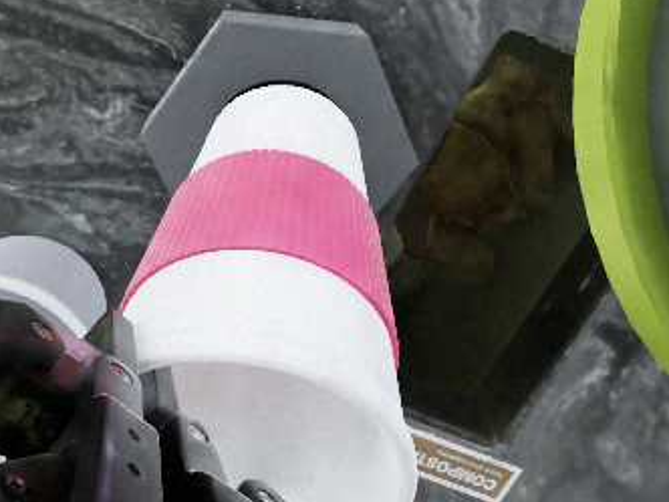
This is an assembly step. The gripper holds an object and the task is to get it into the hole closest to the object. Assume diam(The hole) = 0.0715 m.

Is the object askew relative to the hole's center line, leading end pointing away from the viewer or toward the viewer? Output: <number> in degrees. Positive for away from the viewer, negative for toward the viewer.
-12

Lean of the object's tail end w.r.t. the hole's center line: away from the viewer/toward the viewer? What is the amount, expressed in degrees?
Away, 12 deg

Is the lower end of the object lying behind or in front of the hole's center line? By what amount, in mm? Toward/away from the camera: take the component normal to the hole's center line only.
In front, 9.2 mm

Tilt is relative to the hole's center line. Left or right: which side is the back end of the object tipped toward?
Left

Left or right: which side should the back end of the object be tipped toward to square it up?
Right
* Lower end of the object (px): (283, 151)
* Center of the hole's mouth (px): (280, 150)
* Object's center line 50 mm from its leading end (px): (274, 217)
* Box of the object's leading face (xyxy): [210, 84, 358, 211]
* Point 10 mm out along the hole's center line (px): (281, 156)
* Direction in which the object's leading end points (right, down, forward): [0.11, -0.52, 0.85]
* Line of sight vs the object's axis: 32 deg

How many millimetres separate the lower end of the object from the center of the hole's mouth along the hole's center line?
Unclear from this far: roughly 5 to 40 mm. A closer look would help.
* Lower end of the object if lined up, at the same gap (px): (282, 170)
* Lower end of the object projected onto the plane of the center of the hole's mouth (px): (281, 132)
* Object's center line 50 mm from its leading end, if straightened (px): (289, 192)
